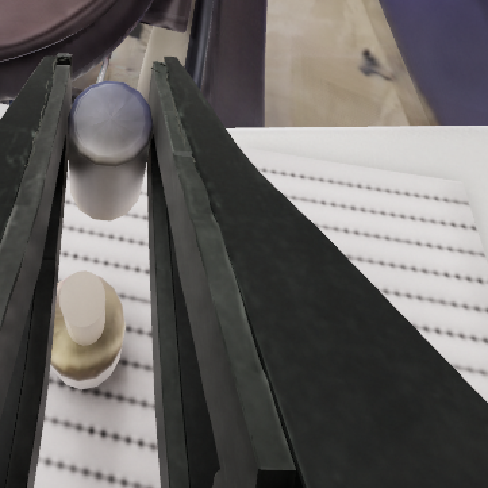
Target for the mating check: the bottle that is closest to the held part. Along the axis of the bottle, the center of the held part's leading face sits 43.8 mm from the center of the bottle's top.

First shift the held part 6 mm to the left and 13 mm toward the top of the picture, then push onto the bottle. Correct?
No. That move goes the wrong way. Swing the held part's back end 5° toward the top of the picture, pivoting on its bottom. Shift the held part 6 mm to the left and 13 mm toward the bottom of the picture. Then push it straight on.
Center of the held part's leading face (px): [105, 181]
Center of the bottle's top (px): [82, 297]
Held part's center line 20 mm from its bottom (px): [107, 153]
